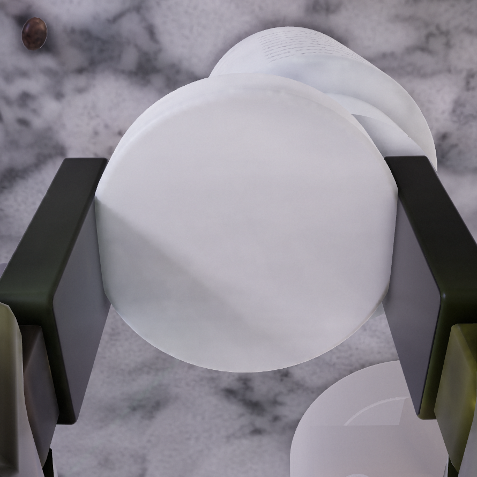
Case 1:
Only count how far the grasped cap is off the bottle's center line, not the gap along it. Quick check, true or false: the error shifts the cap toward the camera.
True
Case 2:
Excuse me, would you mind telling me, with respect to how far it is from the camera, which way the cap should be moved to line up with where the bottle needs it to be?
Farther from the camera
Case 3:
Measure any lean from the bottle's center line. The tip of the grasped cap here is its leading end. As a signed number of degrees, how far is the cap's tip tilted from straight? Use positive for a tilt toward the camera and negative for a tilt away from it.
+3°
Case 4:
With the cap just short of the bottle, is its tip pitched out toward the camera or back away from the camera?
Out toward the camera
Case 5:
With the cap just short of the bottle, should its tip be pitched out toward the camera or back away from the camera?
Back away from the camera
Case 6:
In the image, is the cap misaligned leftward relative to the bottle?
Yes
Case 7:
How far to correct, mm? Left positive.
-14 mm
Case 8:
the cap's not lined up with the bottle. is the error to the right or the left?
to the left
